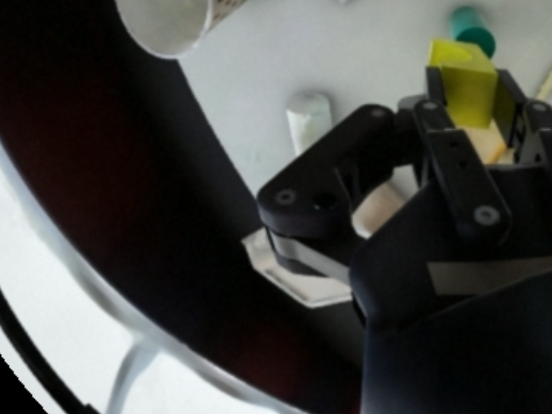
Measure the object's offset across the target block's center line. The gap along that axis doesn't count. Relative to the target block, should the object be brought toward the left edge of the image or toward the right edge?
It should be brought toward the right edge.

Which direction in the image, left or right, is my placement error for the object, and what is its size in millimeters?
Left, 17 mm

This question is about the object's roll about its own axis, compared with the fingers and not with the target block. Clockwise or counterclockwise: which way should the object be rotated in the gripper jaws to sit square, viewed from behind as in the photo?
Counterclockwise

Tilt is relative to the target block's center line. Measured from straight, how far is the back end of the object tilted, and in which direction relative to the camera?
5°, toward the camera

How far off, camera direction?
2 mm too far from the camera.

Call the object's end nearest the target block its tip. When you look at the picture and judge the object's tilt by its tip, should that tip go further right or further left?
The tip should go further right.

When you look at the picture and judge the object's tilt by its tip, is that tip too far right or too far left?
The tip is too far left.

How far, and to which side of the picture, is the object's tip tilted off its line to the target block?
5° to the left
